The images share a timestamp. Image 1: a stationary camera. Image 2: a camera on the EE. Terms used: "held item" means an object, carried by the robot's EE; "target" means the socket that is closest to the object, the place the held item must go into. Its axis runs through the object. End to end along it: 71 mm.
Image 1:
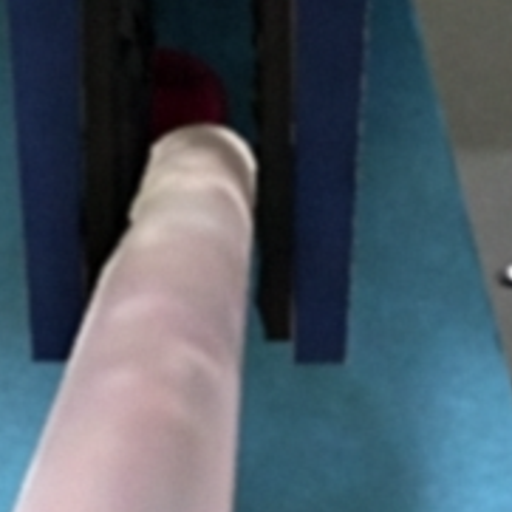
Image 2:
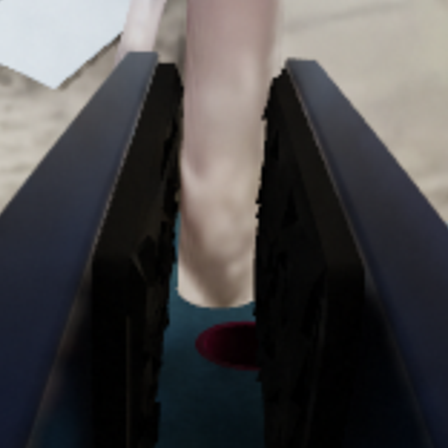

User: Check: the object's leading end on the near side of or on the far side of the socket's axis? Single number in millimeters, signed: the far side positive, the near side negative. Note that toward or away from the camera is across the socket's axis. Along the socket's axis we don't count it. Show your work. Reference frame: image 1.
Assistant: Image 1: leading end at [197, 177], socket at [155, 113]
Image 2: leading end at [220, 287], socket at [252, 345]
Let g be the gap along the axis, d the offset away from image 1's camera, and s the offset to the right in image 1
s ≈ 4.9 mm
In image 1 it looks 4.5 mm out along the axis: 0.4 g + 0.92 d - 0.04 s = 4.5
In image 2 it looks 6.6 mm out along the axis: 0.89 g + 0.45 d + 0.06 s = 6.6
Solving: g = 5.8 mm, d = 2.6 mm
Answer: 2.6
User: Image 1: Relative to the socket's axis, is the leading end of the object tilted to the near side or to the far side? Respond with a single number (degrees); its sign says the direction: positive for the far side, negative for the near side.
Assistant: 8
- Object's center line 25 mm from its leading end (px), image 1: [175, 281]
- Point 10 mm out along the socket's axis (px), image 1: [143, 159]
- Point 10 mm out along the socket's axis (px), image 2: [259, 268]
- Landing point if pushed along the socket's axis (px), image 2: [216, 330]
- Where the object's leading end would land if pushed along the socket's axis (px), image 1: [202, 150]
